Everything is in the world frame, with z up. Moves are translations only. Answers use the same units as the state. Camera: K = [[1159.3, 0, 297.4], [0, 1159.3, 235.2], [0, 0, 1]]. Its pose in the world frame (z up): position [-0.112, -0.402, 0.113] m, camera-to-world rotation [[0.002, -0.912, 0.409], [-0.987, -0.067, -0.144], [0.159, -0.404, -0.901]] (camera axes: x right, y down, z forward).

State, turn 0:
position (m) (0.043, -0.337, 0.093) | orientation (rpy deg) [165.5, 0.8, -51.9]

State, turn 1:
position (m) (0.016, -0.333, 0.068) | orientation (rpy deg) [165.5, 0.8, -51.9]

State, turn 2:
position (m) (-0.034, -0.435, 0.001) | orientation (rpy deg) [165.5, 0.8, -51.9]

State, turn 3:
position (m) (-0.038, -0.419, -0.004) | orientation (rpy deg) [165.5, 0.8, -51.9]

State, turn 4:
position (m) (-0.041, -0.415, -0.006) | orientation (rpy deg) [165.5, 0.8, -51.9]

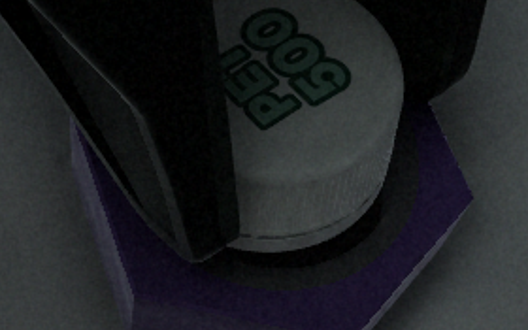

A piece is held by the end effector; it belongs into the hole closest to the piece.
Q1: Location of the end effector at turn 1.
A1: (0.016, -0.333, 0.068)
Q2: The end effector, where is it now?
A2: (-0.041, -0.415, -0.006)
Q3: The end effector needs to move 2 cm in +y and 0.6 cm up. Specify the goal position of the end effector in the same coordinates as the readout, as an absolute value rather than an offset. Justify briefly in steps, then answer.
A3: Now at (-0.041, -0.415, -0.006)
Move by (0.000, 0.020, 0.006)
x: -0.041 + 0.000 = -0.041
y: -0.415 + 0.020 = -0.395
z: -0.006 + 0.006 = 0.000
Final answer: (-0.041, -0.395, 0.000)
